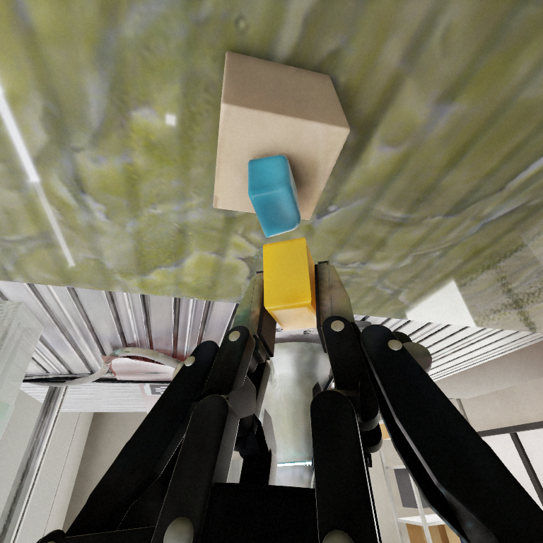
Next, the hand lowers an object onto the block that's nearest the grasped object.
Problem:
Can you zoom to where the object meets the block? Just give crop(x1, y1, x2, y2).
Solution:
crop(220, 190, 400, 370)
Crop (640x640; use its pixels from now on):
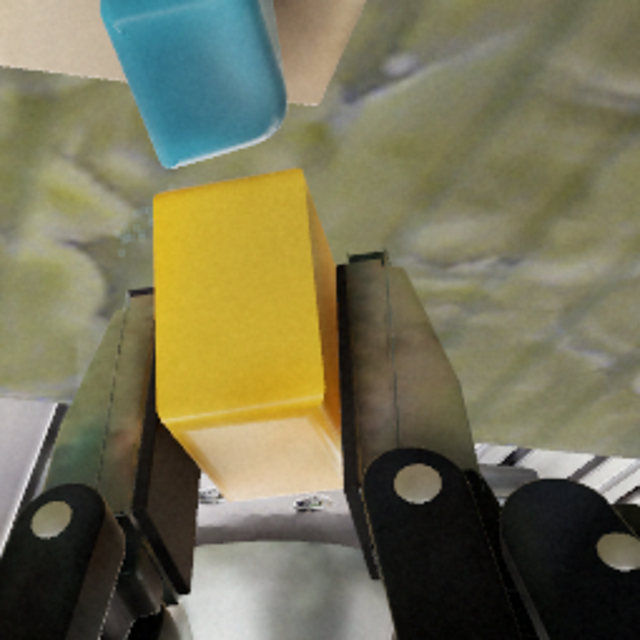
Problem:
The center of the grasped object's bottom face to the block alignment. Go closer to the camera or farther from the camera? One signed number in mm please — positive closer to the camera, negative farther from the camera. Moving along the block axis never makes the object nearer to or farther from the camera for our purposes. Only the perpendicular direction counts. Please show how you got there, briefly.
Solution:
Leading end at (253, 239), block at (204, 92)
Gap along the axis ≈ 16.3 mm
Pushed straight on, it lands at (242, 149)
Its miss has a component of 61.7 px farther from the camera
Scale that way ≈ 5.03 px/mm
Offset = 61.7 / 5.03 = 12.3 mm
Answer: 12.3
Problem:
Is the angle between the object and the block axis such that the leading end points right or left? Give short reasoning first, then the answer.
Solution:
Leading end at (253, 239)
30 mm back along its center line: (267, 451)
If it were straight, that would be at (275, 438)
The difference has a component of 8.9 px left
At about 8.29 px/mm, that's 8.9 / 8.29 = 1.1 mm
Its back end leans asin(1.1 / 30) = 2° that way, so its leading end points right
Answer: right
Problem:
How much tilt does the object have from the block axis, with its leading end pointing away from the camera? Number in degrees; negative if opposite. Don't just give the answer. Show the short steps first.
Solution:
If it were straight, the object would be seen about 53° from end-on
It's seen about 60° from end-on
Its back end leans 60 - 53 = 7° farther from the camera, so its leading end points closer to the camera
Answer: -7
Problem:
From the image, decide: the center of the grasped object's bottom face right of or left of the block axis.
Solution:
right
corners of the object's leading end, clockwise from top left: (147, 188), (300, 159), (343, 281), (216, 302)
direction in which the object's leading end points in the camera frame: [-0.03, -0.89, 0.46]
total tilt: 8°
